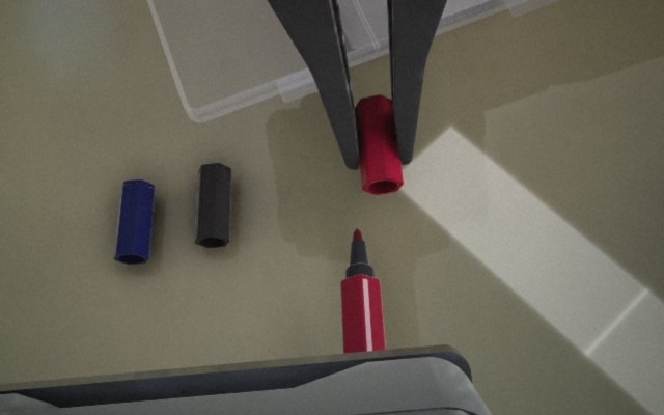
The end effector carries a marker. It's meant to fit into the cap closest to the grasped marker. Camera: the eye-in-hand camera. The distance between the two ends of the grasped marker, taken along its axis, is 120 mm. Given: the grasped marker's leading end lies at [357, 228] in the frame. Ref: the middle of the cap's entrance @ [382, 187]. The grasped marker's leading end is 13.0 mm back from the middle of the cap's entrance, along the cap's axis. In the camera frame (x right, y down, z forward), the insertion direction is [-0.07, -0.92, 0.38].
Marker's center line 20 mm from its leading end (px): [361, 293]
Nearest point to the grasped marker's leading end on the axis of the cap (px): [387, 231]
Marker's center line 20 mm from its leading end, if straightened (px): [363, 302]
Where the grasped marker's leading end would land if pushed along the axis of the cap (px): [353, 183]
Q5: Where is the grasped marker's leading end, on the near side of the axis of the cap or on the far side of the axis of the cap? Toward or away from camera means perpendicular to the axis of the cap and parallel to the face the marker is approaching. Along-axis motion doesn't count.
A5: Near side
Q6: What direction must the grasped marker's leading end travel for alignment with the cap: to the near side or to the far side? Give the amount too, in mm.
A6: 4.2 mm to the far side
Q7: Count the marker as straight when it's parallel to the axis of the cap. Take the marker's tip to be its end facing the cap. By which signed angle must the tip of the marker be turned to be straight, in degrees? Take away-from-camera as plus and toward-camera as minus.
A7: -15.8°
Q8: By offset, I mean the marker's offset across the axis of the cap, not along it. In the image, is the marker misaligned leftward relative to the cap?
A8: Yes
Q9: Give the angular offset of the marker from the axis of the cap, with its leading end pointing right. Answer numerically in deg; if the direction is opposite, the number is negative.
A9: +0.9
